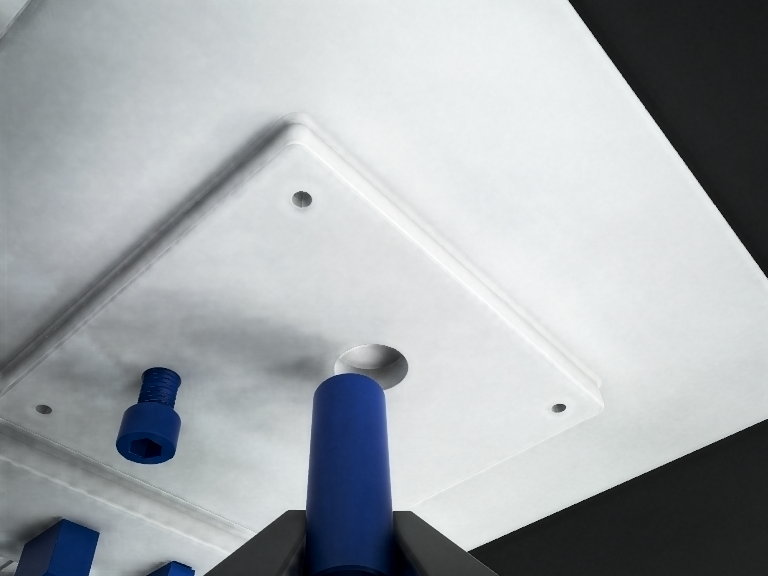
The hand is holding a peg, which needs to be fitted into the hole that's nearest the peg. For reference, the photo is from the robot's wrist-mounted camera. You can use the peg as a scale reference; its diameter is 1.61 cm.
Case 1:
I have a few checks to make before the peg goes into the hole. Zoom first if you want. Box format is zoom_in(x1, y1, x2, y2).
zoom_in(180, 146, 610, 576)
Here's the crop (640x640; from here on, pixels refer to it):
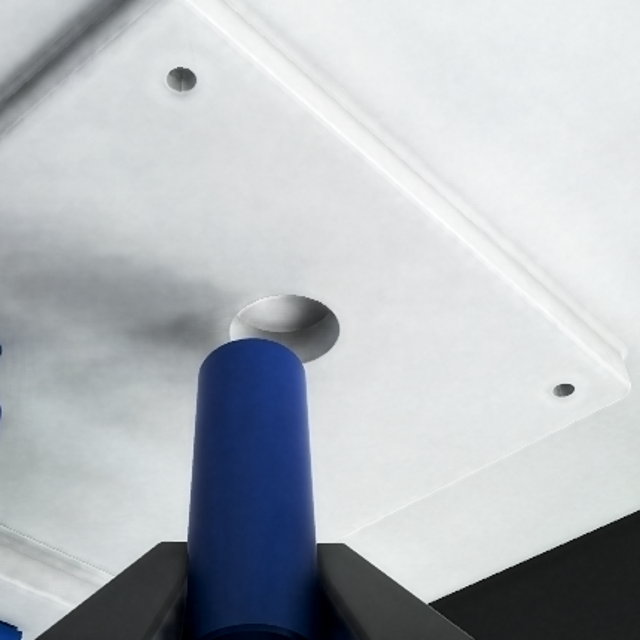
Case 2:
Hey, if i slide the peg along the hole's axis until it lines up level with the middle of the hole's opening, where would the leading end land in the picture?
(251, 321)
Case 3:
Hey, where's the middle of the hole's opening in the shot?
(284, 332)
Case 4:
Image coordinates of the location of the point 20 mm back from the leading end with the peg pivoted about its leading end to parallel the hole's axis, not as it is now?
(253, 495)
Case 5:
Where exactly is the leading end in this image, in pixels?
(252, 378)
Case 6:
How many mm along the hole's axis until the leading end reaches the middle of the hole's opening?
11 mm
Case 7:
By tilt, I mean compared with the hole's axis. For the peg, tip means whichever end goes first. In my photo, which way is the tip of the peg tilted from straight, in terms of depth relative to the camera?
Away from the camera
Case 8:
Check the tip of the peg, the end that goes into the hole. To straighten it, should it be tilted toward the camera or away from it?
Toward the camera
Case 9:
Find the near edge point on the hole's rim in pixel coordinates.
(284, 295)
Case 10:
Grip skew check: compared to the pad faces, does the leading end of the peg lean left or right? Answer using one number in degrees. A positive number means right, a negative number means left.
0
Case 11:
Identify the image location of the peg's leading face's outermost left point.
(198, 379)
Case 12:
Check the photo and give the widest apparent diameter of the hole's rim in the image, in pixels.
108 px
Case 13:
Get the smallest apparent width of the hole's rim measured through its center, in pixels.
71 px
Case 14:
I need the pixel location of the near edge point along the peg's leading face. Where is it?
(250, 335)
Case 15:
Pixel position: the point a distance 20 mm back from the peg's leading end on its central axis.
(252, 478)
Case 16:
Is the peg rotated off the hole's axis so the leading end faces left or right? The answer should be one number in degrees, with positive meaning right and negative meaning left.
0
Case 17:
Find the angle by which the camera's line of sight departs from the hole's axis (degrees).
50 deg
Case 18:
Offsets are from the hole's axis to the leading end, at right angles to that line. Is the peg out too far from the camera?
No
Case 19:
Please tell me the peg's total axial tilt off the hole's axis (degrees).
11 deg
